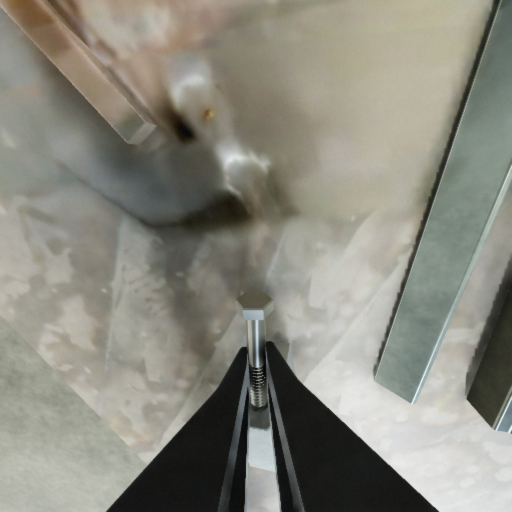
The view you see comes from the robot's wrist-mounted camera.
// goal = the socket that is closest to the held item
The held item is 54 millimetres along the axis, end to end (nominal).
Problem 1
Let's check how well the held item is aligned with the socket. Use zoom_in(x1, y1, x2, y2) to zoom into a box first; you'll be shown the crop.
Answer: zoom_in(210, 330, 320, 440)
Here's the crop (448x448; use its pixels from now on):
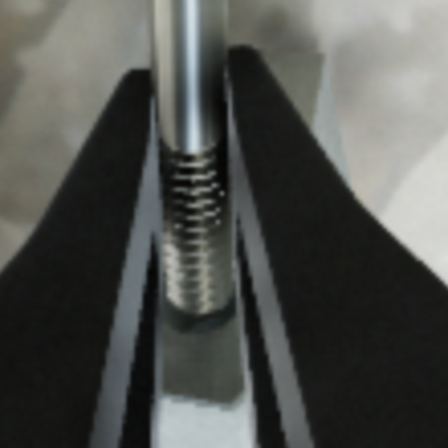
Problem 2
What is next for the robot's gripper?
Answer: Swing the held item's back end 8.8 deg left and 3.9 deg away from the camera, pivoting on its leading end. Move the held item 2 mm away from the camera. Then guide it straight in.
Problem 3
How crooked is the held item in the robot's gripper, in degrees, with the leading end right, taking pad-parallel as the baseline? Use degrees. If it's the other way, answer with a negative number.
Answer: 0.1
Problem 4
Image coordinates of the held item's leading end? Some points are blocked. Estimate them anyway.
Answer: (200, 287)
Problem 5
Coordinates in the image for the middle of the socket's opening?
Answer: (201, 291)
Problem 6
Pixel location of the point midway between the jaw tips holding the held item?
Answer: (191, 106)
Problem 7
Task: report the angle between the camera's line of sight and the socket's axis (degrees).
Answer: 40.9
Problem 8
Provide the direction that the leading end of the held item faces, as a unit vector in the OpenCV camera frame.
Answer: [0.04, 0.93, 0.37]
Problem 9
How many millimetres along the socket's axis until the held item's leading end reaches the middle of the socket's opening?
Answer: 3 mm
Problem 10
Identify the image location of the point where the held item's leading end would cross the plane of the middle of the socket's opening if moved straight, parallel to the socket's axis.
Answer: (205, 306)
